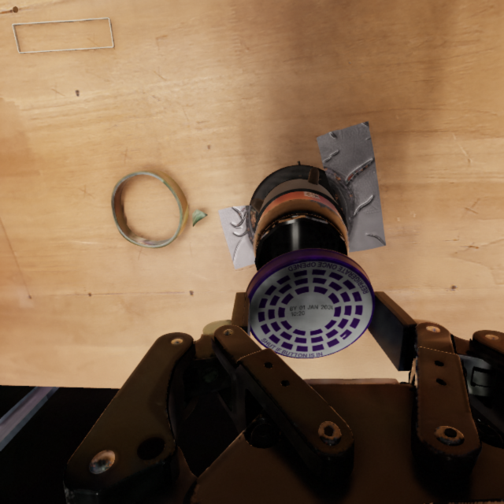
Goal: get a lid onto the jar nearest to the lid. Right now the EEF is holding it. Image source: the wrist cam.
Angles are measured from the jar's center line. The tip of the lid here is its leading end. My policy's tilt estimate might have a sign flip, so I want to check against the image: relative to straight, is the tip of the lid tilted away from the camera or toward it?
The tip is tilted toward the camera.
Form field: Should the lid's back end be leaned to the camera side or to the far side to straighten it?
The back end should be leaned 11° to the camera side.
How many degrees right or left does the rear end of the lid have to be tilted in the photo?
6° left.
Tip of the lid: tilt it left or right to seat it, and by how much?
Right by 6°
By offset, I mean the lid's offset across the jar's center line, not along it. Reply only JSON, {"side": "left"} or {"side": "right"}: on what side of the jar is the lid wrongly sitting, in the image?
{"side": "right"}
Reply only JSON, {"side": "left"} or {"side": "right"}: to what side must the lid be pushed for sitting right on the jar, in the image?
{"side": "left"}
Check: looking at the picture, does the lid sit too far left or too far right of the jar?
Too far right
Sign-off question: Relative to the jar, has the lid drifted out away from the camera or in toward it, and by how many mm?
Out away from the camera, 7.0 mm
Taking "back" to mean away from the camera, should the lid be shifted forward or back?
forward
